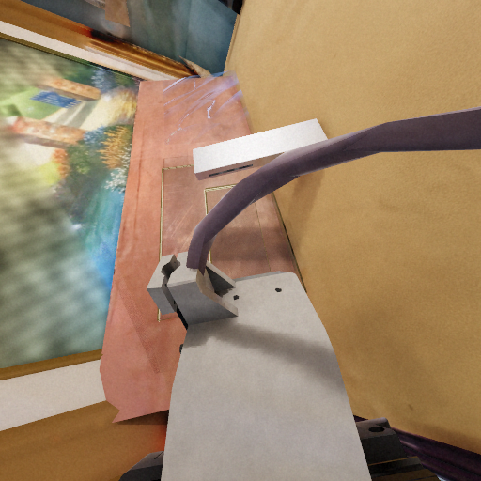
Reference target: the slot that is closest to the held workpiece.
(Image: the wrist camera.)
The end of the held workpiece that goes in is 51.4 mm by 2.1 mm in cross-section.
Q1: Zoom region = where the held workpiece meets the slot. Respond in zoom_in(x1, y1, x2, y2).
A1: zoom_in(130, 120, 320, 310)
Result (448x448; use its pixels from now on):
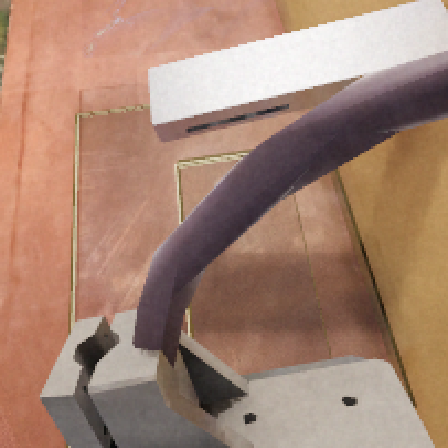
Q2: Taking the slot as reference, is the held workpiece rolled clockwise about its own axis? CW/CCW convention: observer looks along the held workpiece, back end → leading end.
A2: yes
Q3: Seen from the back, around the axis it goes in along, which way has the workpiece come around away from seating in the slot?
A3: Clockwise
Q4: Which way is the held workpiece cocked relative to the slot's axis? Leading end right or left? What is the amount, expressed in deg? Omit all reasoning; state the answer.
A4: 0.8° right
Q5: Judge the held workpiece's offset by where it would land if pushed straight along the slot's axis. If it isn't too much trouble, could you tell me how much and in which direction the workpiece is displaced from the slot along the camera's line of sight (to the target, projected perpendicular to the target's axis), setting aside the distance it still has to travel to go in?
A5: 2.3 mm toward the camera
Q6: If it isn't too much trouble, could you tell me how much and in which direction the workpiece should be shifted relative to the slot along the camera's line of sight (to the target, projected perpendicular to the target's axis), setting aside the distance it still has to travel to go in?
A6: 2.3 mm away from the camera
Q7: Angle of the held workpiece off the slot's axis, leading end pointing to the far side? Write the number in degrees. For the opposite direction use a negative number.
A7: -1.9
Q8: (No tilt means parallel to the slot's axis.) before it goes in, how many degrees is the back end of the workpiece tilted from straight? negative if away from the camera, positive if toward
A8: -1.9°
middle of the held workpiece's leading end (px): (229,152)
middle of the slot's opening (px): (237,118)
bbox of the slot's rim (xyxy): [185, 103, 289, 132]
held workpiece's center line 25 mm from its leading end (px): (236,197)
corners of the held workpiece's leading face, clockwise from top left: (176,160), (282,142), (282,145), (177,163)
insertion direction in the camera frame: [-0.16, -0.90, 0.40]
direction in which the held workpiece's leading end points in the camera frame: [-0.15, -0.92, 0.37]
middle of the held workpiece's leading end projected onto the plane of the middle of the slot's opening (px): (223,117)
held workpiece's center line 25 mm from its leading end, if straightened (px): (237,196)
